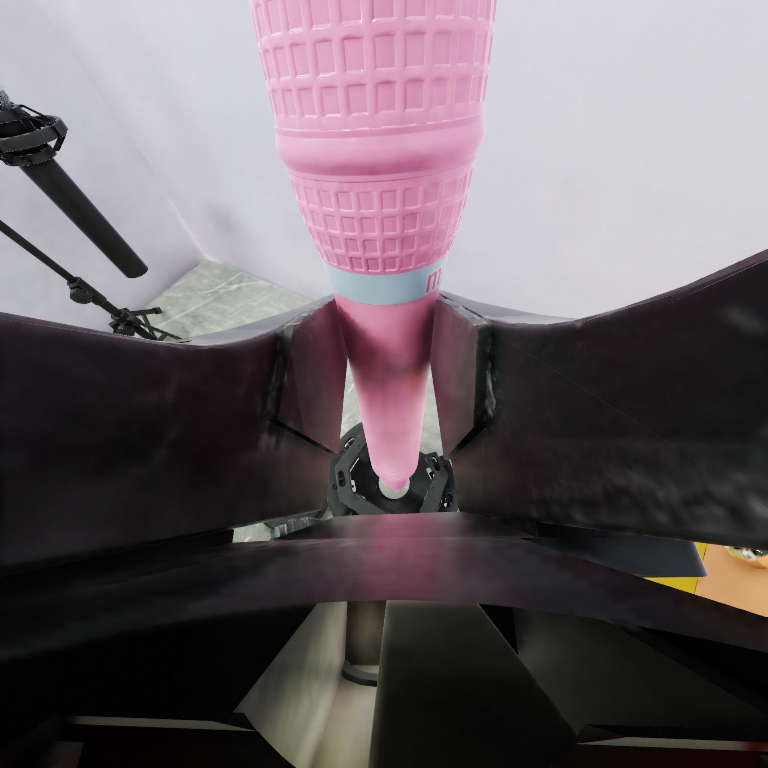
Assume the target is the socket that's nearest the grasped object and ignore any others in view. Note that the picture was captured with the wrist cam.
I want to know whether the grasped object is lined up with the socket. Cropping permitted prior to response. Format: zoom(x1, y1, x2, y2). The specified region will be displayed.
zoom(350, 440, 450, 540)
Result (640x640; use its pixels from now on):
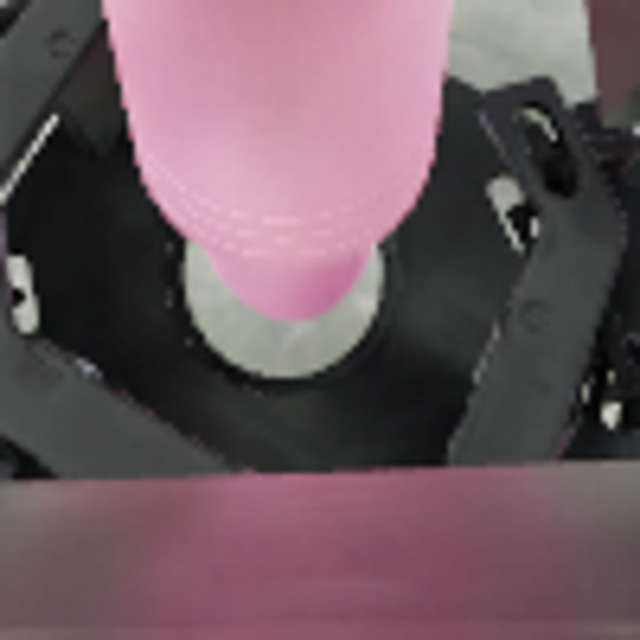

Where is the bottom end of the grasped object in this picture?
(290, 257)

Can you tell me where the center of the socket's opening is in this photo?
(278, 268)

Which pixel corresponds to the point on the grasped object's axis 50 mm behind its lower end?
(281, 61)

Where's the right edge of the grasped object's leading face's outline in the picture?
(359, 257)

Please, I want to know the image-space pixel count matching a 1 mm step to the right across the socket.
7.3

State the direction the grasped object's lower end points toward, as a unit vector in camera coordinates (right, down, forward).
[0.05, 0.66, 0.75]

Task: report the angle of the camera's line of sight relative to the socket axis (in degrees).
7.7°

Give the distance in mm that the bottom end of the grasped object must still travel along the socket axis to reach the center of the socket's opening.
Can't tell exactly from nearly end-on: about 13 to 40 mm. A side view would settle it.

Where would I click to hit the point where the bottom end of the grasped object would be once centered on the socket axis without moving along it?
(273, 235)

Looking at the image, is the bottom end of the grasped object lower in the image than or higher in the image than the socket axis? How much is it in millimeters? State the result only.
lower, 2.6 mm

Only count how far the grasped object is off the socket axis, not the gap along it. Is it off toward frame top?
No

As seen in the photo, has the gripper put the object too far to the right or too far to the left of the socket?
It has put it too far to the right.

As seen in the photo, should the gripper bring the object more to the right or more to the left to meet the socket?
It should bring it more to the left.

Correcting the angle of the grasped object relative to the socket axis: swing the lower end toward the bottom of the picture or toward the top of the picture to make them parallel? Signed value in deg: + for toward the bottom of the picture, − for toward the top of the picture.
-13.8

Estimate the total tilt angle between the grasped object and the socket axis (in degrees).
13.8°
